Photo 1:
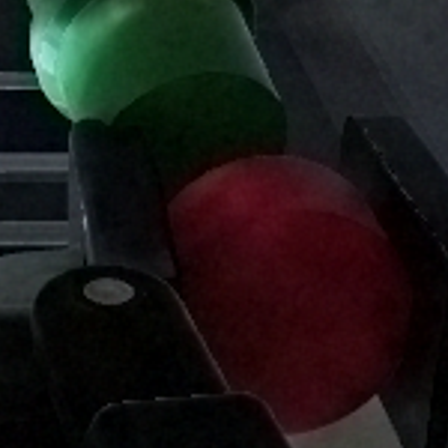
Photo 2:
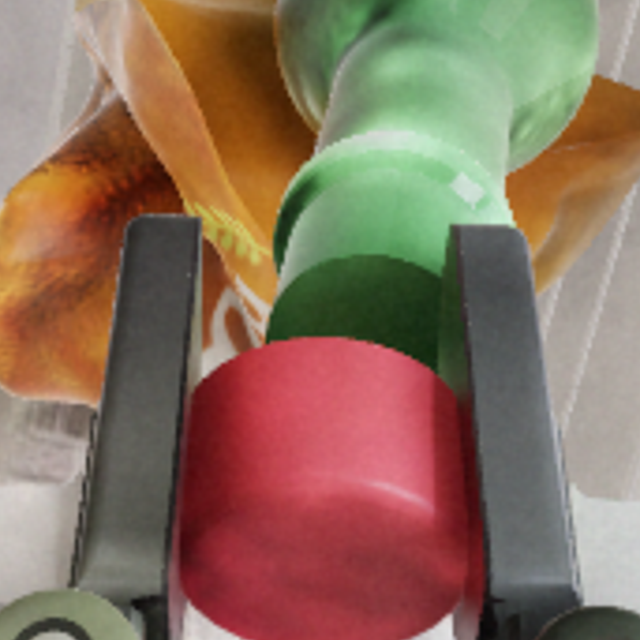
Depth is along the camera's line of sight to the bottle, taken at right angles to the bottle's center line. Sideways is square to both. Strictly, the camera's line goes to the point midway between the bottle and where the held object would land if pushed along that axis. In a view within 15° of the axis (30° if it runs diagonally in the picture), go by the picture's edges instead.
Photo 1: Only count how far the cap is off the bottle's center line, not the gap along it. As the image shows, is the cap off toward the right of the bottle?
Yes
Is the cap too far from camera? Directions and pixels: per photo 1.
Yes
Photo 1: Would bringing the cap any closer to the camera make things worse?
No
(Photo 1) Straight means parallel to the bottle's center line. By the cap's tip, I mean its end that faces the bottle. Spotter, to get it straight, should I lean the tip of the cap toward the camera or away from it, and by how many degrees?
Toward the camera, 19.0°
